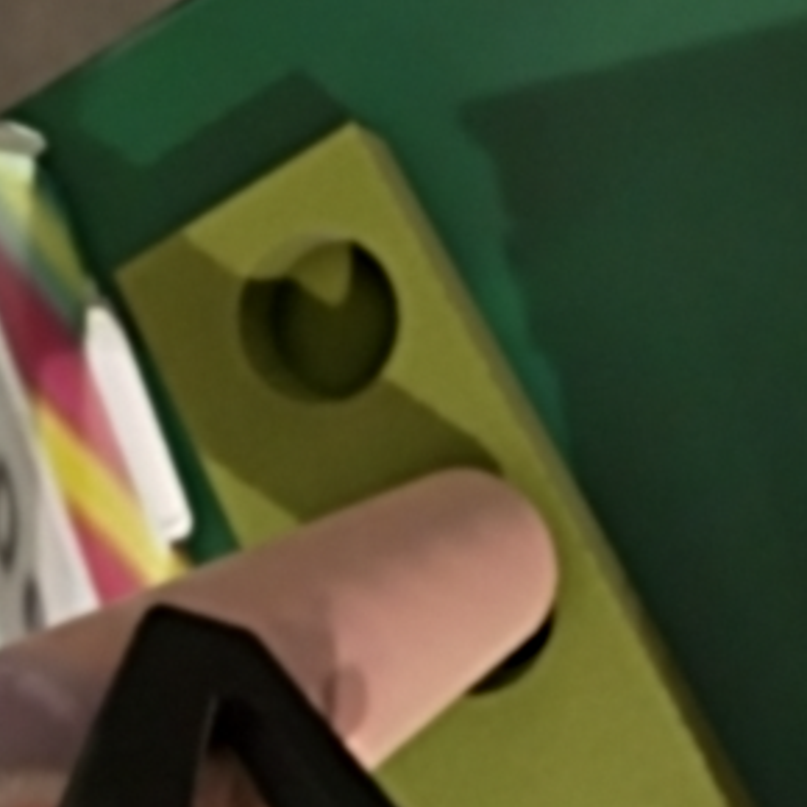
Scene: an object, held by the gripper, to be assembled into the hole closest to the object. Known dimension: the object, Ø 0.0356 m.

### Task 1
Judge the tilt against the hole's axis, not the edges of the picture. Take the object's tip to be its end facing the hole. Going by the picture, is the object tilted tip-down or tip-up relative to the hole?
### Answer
tip-up

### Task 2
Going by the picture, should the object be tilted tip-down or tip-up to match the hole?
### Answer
tip-down

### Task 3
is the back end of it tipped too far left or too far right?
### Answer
left

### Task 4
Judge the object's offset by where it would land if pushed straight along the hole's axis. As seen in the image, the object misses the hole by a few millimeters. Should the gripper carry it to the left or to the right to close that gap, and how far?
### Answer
To the left, 3.9 mm

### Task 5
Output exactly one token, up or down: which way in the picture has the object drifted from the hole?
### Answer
up

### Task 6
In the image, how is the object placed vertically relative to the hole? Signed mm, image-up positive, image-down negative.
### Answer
+9.5 mm

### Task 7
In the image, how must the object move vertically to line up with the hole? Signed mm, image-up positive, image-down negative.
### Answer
-9.5 mm
